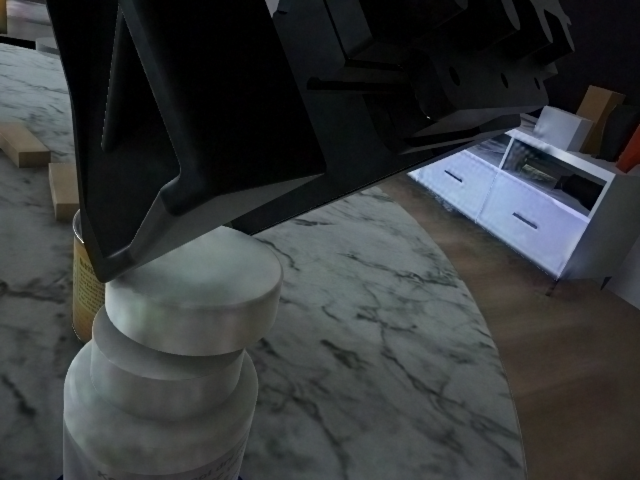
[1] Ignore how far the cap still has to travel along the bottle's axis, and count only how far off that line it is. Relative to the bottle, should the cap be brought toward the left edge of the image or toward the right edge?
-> It should be brought toward the left edge.
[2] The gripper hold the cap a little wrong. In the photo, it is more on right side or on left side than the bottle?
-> Right side
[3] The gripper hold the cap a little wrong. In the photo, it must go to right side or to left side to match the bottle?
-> Left side
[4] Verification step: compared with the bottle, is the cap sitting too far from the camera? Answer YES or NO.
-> YES
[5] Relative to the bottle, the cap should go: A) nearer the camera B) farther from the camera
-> A
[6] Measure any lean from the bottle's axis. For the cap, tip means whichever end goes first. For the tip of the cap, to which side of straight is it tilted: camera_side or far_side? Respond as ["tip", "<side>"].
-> ["tip", "camera_side"]
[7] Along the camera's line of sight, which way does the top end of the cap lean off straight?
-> Away from the camera
